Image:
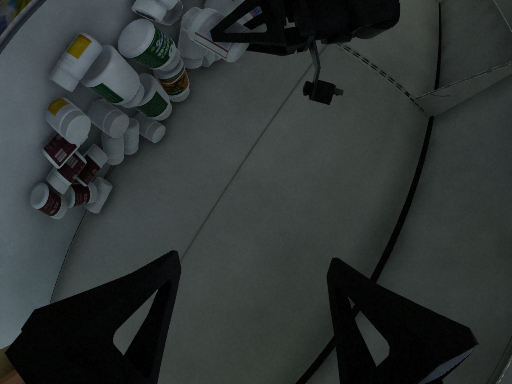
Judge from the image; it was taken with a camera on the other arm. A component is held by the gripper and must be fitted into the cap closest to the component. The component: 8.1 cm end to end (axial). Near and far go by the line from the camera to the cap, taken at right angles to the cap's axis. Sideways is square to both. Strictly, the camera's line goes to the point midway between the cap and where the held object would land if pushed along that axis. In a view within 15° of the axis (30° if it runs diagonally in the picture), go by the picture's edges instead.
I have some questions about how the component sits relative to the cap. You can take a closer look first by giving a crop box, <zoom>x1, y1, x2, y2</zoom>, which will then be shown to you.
<zoom>130, 0, 260, 130</zoom>
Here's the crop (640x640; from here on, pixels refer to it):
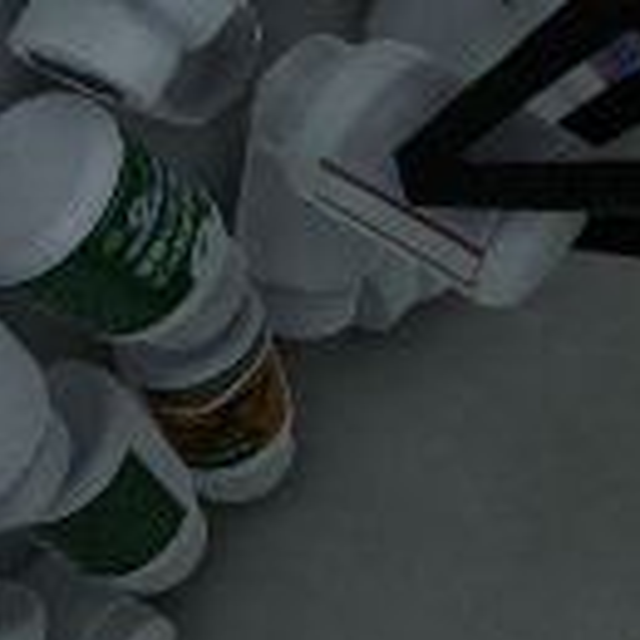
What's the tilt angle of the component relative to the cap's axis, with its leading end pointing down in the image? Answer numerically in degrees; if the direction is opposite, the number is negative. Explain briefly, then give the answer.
Leading end at (295, 90)
50 mm back along its center line: (450, 173)
If it were straight, that would be at (454, 149)
The difference has a component of 23.7 px down in the image
At about 4.02 px/mm, that's 23.7 / 4.02 = 5.9 mm
Its back end leans asin(5.9 / 50) = 7° that way, so its leading end points up in the image
Answer: -7
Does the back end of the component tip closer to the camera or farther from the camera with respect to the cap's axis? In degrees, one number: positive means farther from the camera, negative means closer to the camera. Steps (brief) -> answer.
If it were straight, the component would be seen about 54° from end-on
It's seen about 60° from end-on
Its back end leans 60 - 54 = 6° farther from the camera, so its leading end points closer to the camera
Answer: 6
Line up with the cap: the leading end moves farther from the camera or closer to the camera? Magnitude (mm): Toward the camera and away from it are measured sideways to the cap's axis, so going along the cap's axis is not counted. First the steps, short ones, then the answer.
Leading end at (295, 90), cap at (210, 60)
Gap along the axis ≈ 34.9 mm
Pushed straight in, it lands at (198, 60)
Its miss has a component of 11.1 px closer to the camera
Scale that way ≈ 2.32 px/mm
Offset = 11.1 / 2.32 = 4.8 mm
Answer: 4.8 mm farther
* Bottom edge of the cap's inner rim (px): (184, 119)
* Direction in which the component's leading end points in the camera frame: [-0.81, -0.57, -0.16]
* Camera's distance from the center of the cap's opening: 33.4 cm
